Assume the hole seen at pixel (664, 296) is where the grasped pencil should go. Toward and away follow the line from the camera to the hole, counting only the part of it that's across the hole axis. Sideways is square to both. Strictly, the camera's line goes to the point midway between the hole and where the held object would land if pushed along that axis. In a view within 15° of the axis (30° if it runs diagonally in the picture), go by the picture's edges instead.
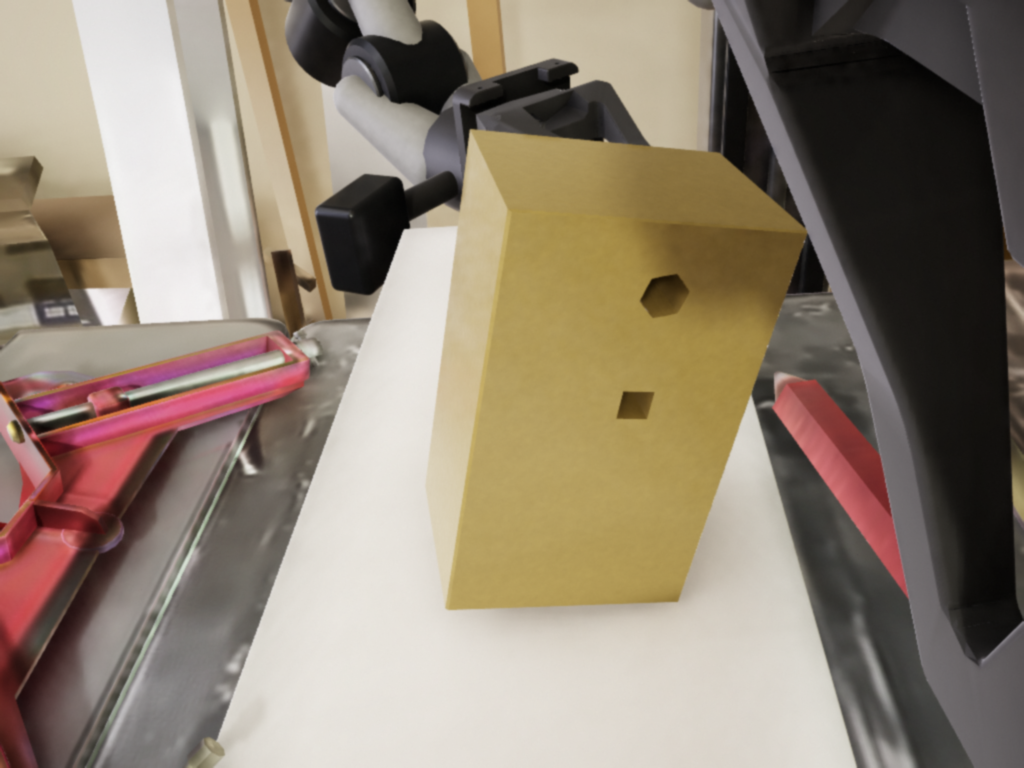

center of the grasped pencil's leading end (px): (776, 373)
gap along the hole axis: 2.28 cm
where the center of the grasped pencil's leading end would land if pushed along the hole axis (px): (721, 304)
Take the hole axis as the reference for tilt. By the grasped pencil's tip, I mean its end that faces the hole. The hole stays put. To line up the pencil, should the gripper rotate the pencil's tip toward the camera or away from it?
Rotate the tip 9° toward the camera.
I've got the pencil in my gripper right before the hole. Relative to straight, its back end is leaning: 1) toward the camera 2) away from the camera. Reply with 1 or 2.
1
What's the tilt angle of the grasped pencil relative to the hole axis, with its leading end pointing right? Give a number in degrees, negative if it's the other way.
1
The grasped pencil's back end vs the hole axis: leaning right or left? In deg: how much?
1° left
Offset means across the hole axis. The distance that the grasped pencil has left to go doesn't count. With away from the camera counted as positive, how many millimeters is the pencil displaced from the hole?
8.7 mm
